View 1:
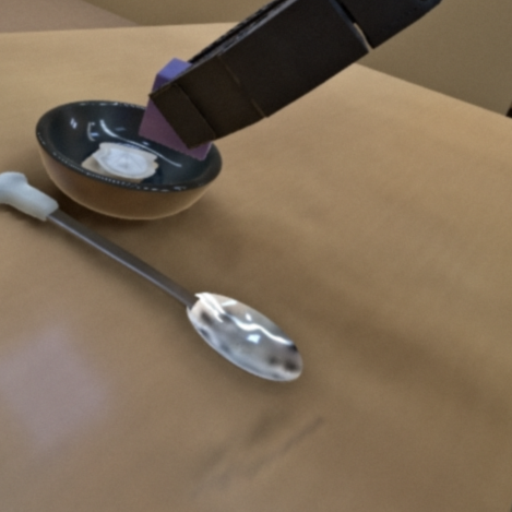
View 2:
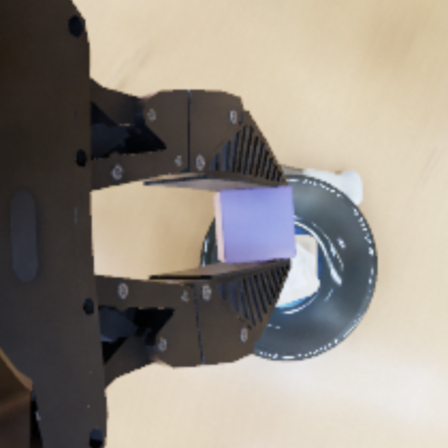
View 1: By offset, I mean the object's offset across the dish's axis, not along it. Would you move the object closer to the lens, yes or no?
No

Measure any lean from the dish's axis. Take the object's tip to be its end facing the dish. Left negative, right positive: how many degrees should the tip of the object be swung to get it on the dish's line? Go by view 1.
4°

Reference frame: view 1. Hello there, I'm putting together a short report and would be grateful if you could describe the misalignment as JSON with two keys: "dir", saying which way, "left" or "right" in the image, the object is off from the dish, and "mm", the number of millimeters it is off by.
{"dir": "right", "mm": 22}
